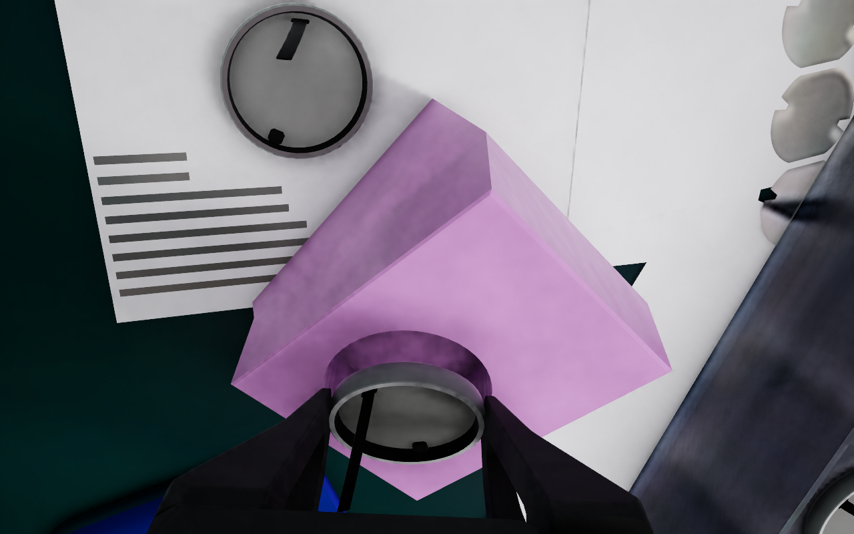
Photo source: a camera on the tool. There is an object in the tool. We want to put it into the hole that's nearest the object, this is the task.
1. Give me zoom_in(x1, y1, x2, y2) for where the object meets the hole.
zoom_in(230, 224, 540, 534)
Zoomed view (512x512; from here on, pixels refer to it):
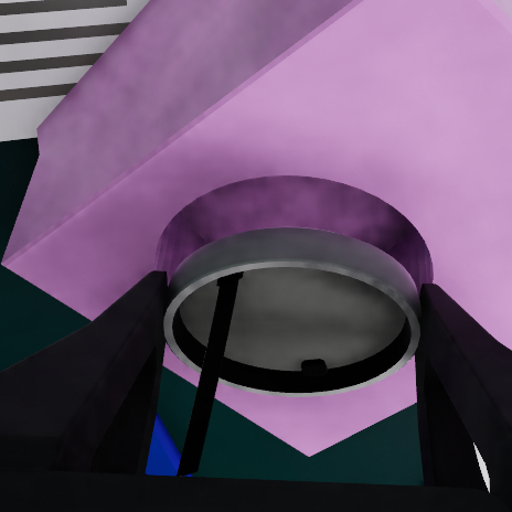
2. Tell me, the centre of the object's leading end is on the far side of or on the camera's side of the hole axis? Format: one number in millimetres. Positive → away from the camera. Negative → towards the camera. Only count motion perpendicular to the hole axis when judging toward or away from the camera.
0
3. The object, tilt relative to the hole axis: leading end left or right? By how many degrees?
1 degree left
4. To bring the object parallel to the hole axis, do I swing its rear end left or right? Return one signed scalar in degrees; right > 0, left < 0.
-1
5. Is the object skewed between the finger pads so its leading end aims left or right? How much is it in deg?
0 degrees
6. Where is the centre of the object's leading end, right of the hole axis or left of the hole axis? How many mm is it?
0 mm
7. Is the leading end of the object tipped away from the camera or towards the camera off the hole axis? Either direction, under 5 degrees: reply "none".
Towards
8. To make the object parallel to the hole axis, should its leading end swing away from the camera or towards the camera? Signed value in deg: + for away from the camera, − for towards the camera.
7
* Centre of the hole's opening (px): [293, 277]
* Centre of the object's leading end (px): [293, 293]
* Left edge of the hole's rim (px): [153, 268]
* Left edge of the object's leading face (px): [172, 287]
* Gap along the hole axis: 4 mm
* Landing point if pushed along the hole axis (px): [294, 278]
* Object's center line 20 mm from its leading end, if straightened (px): [287, 381]
